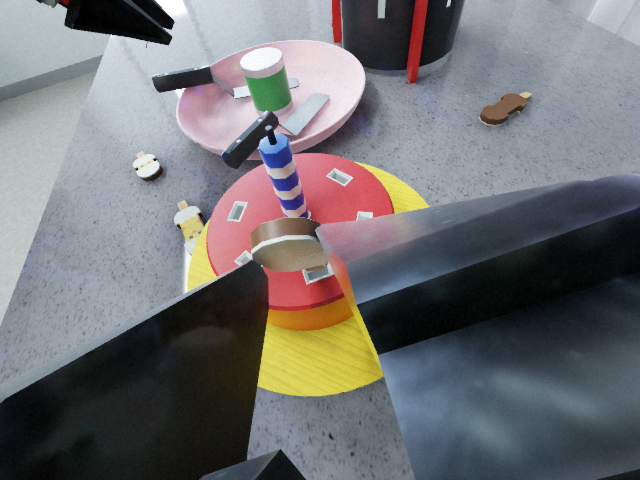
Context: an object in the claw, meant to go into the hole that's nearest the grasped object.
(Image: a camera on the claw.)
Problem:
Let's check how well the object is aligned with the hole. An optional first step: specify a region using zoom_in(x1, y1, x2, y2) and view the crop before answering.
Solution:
zoom_in(260, 200, 360, 300)
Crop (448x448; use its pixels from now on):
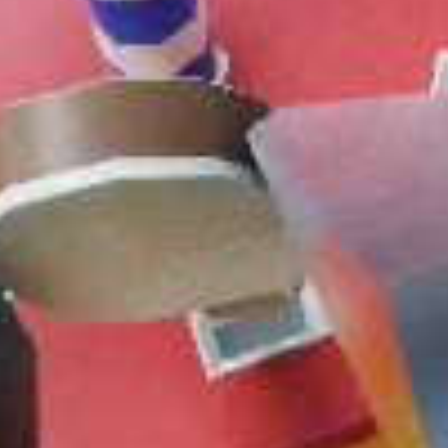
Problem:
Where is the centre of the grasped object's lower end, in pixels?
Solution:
[260, 306]
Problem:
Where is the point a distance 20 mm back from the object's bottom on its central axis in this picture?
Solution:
[195, 254]
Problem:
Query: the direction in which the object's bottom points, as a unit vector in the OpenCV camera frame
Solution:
[0.28, 0.33, 0.90]
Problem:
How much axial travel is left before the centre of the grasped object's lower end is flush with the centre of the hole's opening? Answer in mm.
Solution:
2.7 mm
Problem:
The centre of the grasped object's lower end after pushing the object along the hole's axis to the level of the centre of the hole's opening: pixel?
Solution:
[263, 317]
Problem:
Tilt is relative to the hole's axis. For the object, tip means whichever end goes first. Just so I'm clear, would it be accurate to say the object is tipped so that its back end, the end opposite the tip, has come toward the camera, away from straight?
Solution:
Yes
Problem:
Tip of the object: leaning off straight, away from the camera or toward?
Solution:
Away
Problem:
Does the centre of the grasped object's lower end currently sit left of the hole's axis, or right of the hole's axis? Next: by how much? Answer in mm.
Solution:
0.5 mm right
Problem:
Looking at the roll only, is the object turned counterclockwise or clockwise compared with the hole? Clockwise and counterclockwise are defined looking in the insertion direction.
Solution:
clockwise
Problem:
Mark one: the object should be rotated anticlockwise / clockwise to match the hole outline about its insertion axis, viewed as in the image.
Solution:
anticlockwise
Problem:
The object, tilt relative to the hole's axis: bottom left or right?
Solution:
right
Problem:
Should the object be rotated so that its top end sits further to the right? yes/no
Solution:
yes
